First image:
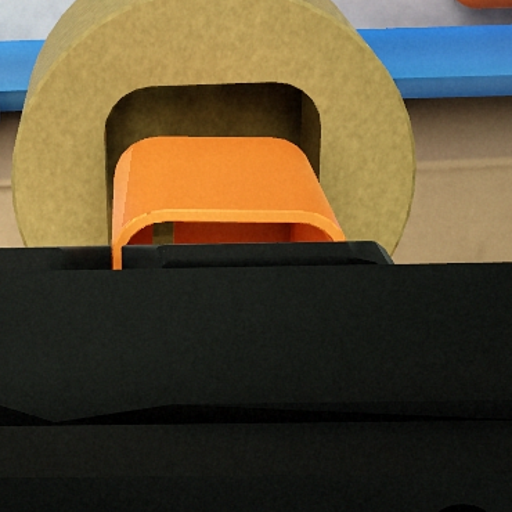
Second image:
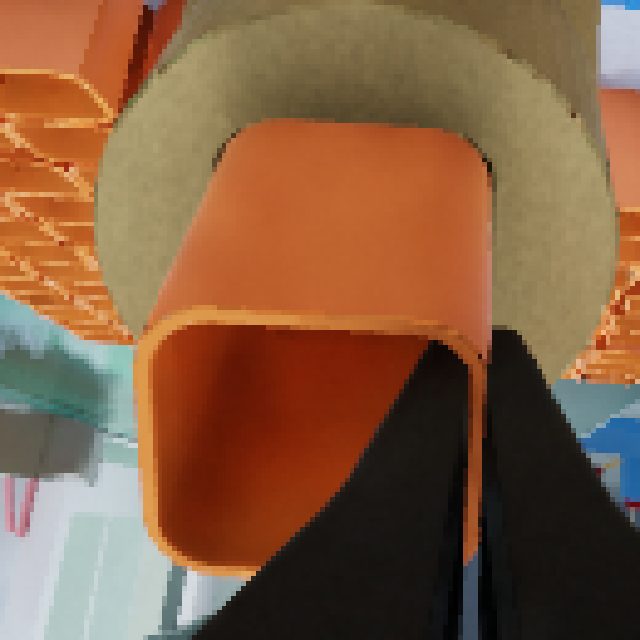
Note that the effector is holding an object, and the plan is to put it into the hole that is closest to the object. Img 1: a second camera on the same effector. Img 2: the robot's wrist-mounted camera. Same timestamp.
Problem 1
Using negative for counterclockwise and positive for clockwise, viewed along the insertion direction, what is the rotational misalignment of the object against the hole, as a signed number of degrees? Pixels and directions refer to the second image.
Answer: +2.2°
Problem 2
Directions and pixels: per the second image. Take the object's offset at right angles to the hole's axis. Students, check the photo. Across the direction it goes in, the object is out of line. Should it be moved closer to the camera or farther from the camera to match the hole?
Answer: Farther
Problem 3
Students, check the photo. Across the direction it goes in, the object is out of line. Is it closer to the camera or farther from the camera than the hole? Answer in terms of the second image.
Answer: Closer
